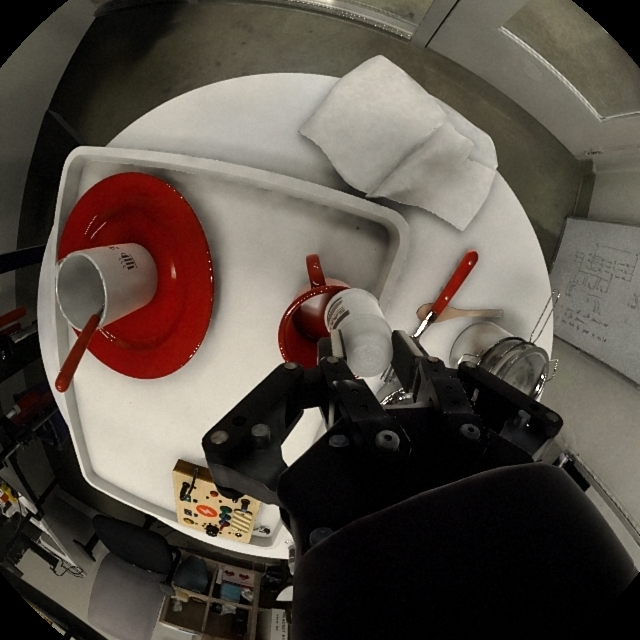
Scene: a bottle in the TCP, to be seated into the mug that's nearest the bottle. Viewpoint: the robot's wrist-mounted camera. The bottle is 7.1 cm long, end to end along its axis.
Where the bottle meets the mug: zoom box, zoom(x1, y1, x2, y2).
zoom(210, 190, 470, 450)
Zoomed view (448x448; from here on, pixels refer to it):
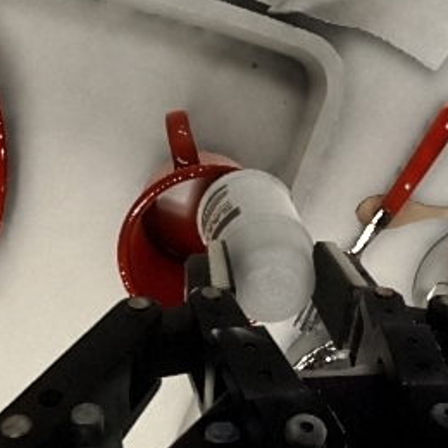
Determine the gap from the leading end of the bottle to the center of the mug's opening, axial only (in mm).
8.8 mm
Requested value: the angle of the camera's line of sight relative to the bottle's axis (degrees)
22°
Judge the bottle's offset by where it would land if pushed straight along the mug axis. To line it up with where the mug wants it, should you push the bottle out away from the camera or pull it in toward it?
Push out
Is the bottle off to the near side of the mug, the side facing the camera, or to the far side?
near
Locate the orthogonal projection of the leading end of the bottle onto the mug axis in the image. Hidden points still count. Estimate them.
(212, 265)
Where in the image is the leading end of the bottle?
(246, 217)
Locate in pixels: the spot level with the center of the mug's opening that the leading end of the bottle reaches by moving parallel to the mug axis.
(244, 212)
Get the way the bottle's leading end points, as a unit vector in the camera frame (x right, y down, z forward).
[-0.03, -0.35, 0.93]
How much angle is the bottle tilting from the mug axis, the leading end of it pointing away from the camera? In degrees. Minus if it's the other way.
-3
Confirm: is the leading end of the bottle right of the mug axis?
yes
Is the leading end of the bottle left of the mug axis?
no
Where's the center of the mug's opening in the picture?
(211, 258)
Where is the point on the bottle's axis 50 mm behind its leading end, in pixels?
(265, 264)
